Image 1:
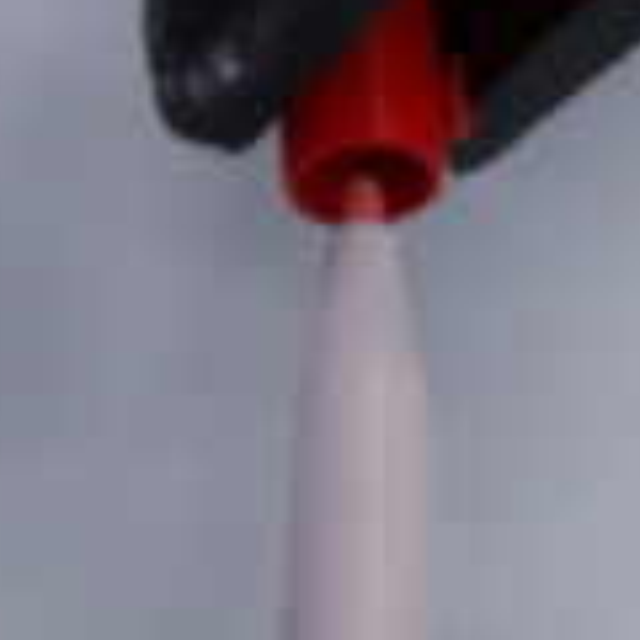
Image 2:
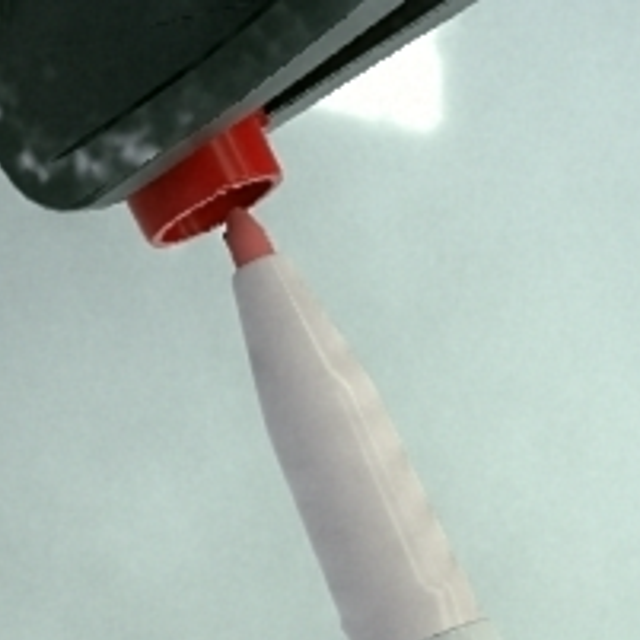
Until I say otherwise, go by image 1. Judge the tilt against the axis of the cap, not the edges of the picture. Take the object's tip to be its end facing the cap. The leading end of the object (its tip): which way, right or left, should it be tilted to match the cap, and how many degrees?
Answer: Left, 5°
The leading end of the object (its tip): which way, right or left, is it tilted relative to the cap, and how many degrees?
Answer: Right, 5°
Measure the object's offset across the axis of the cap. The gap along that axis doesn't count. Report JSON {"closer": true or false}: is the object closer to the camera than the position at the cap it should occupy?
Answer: {"closer": true}
